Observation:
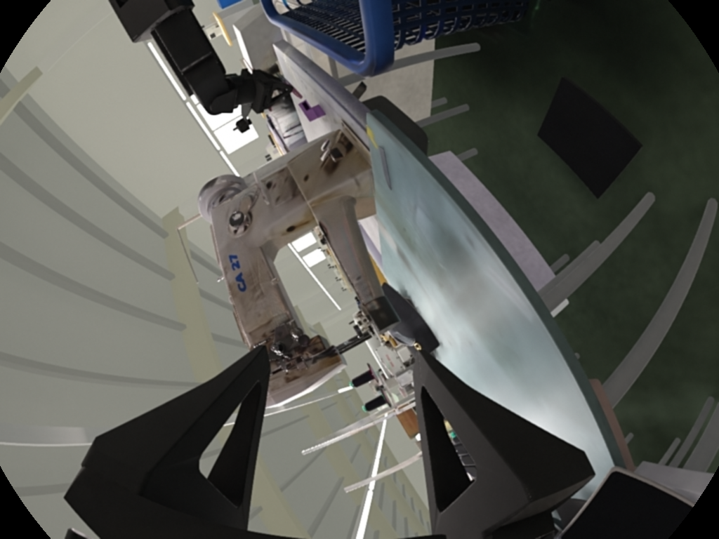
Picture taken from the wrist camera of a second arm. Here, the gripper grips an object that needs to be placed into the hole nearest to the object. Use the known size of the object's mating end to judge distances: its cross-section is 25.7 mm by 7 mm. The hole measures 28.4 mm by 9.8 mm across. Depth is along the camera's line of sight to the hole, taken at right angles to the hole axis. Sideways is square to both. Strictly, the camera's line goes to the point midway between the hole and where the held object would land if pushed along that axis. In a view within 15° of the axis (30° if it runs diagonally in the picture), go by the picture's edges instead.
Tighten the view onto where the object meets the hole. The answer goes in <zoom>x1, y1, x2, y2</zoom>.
<zoom>240, 50, 340, 150</zoom>
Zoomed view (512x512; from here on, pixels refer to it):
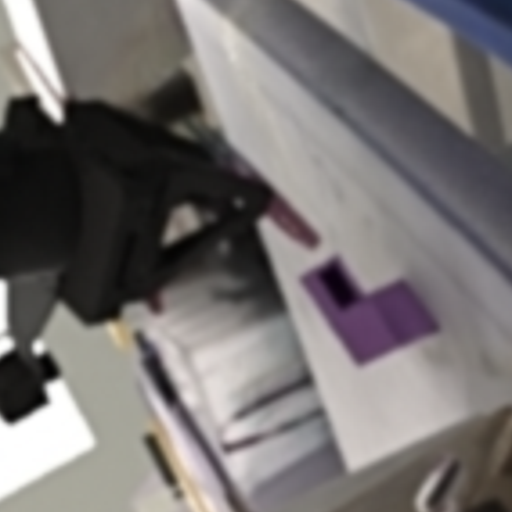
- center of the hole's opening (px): (338, 286)
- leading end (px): (308, 241)
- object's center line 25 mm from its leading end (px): (282, 215)
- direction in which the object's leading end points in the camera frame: [0.30, 0.00, 0.95]
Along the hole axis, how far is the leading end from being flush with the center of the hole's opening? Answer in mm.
Hard to tell at this size: roughly 14 to 89 mm. A closer look would settle it.
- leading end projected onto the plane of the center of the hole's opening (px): (336, 283)
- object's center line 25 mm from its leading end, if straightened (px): (287, 209)
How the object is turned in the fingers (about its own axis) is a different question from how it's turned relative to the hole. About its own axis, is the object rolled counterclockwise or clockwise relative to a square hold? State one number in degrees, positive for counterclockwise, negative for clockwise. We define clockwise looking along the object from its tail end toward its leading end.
+7
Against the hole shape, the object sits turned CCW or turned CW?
CCW
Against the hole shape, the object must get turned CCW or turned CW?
CW
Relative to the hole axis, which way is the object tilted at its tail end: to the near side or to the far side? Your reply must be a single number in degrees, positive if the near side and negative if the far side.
+2
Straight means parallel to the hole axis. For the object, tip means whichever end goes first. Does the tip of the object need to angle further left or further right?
Further left
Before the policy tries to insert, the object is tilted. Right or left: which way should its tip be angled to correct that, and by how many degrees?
Left, 7 degrees
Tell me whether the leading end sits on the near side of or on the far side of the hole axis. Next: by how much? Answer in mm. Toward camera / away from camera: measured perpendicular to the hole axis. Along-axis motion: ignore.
Unclear from this view: somewhere between 6 mm to the near side and 5 mm to the far side. I'd look again from closer, or from another side.
